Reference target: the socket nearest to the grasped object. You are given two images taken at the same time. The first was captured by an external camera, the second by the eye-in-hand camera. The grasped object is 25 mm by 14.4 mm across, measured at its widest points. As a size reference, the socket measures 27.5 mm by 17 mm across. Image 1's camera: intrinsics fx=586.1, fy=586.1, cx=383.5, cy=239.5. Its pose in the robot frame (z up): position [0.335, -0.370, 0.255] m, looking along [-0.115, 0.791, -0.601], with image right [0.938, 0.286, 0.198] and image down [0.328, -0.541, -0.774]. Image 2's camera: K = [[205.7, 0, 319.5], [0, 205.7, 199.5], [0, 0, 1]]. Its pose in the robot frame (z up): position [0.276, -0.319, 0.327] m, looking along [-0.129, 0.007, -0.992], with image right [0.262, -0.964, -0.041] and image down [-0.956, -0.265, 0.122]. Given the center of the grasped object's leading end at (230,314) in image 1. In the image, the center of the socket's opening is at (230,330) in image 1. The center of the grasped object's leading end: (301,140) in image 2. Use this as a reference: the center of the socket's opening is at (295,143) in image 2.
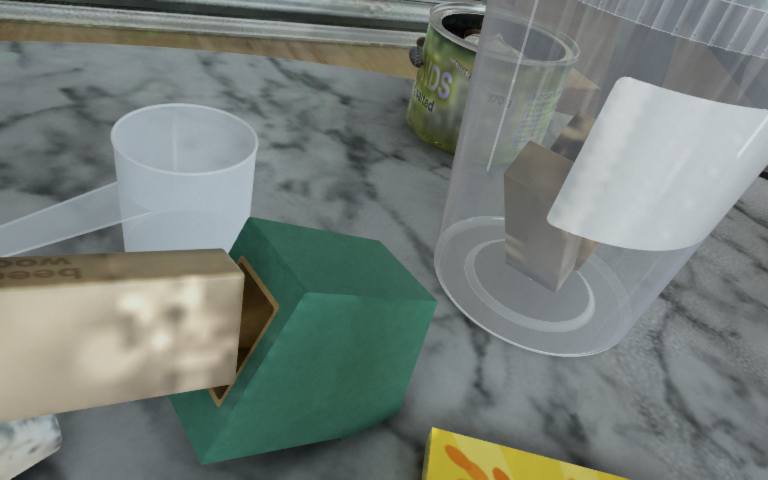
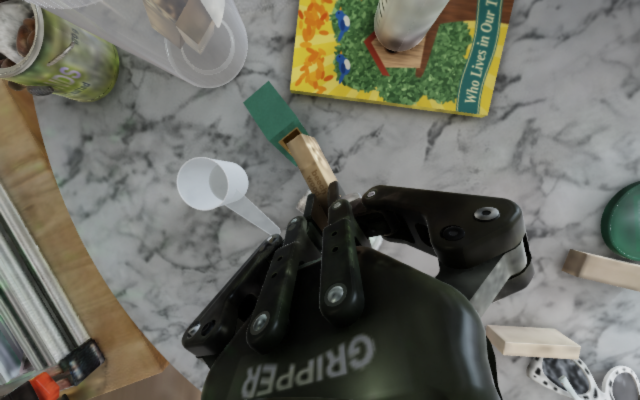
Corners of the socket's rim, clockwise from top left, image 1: (240,260), (275,309), (219,401), (190,349)
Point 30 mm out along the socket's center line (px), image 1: (97,330)
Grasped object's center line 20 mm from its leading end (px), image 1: (126,325)
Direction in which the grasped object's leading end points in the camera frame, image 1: [0.85, -0.03, 0.53]
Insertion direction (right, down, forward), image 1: [0.64, 0.12, 0.76]
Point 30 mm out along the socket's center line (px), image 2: (314,169)
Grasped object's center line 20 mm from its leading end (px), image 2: (312,163)
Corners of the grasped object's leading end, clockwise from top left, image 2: (285,143), (300,132), (314,137), (301,146)
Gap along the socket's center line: 8 mm
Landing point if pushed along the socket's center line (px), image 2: (296,133)
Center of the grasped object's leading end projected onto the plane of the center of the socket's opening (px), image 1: (259,315)
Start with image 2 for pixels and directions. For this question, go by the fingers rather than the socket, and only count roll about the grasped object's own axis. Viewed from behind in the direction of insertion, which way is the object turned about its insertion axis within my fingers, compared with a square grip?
Anticlockwise
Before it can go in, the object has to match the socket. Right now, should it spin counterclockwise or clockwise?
clockwise
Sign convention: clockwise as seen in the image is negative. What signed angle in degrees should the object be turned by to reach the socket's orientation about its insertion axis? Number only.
-16
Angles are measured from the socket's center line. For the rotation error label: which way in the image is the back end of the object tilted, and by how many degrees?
Left, 9°
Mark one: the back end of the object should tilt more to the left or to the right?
right
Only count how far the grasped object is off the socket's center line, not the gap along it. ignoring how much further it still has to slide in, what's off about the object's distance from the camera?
it's too close
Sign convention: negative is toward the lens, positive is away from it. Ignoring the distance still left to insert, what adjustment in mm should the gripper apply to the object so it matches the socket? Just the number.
10
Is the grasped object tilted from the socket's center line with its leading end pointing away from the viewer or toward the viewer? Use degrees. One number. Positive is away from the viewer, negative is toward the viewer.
-18
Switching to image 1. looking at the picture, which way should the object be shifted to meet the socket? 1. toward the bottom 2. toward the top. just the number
1
